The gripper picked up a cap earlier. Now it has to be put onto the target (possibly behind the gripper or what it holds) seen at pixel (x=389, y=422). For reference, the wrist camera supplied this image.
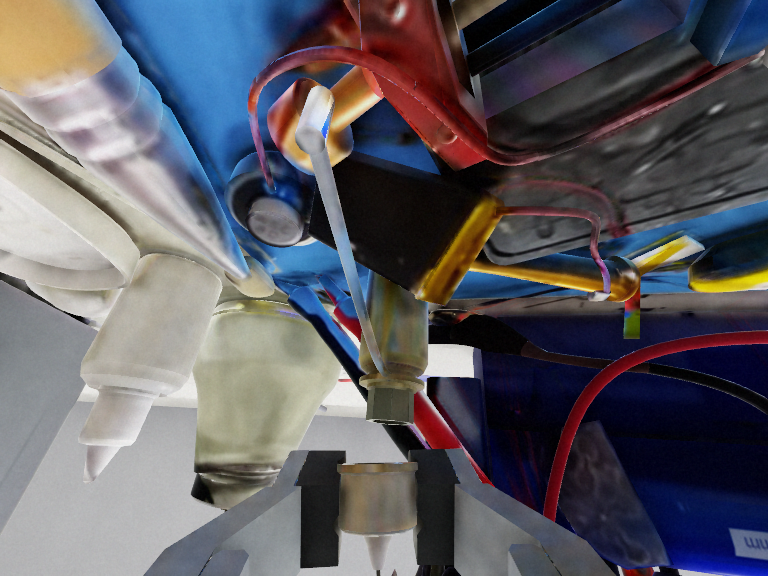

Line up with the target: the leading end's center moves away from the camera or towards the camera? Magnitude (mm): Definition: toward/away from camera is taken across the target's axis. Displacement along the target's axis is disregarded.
Unclear from this view: probably between 4.0 mm away and 17.0 mm away. A closer look or another angle would help.
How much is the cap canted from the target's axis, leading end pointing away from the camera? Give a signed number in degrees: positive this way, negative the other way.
0
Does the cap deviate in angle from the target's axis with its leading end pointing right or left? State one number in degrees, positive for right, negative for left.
-5
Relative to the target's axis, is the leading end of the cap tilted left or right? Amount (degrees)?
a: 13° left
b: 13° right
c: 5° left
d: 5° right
c
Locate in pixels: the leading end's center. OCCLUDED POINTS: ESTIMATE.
(377, 463)
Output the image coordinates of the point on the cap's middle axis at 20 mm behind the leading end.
(378, 573)
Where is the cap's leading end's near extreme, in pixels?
(376, 464)
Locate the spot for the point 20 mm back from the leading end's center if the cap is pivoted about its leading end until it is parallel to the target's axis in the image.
(369, 572)
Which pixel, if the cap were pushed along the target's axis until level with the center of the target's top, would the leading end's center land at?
(380, 418)
